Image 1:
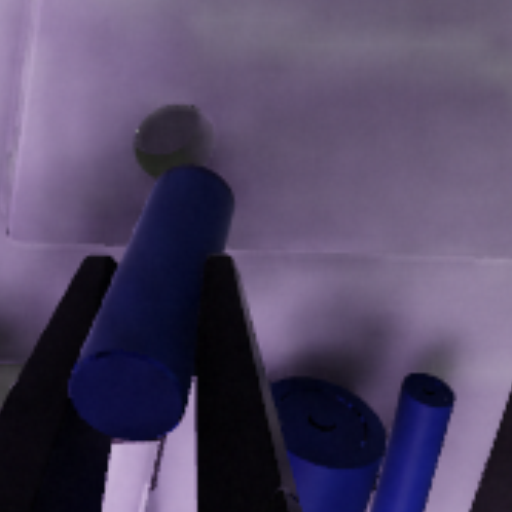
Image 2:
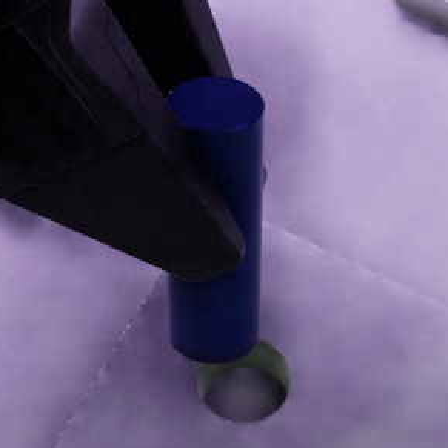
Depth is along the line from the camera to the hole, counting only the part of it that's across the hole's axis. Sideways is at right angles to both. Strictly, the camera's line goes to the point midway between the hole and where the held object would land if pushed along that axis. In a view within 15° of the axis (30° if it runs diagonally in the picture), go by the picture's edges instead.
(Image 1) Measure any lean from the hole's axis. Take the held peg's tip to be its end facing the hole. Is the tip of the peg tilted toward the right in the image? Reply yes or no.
yes
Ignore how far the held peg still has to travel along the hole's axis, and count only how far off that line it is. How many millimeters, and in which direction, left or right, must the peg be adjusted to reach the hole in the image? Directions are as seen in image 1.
2.4 mm, right
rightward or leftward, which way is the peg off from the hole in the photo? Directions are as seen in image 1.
leftward
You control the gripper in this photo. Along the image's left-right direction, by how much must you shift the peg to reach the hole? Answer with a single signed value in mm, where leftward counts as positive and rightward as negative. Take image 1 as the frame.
-2.4 mm
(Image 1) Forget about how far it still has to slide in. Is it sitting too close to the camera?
No
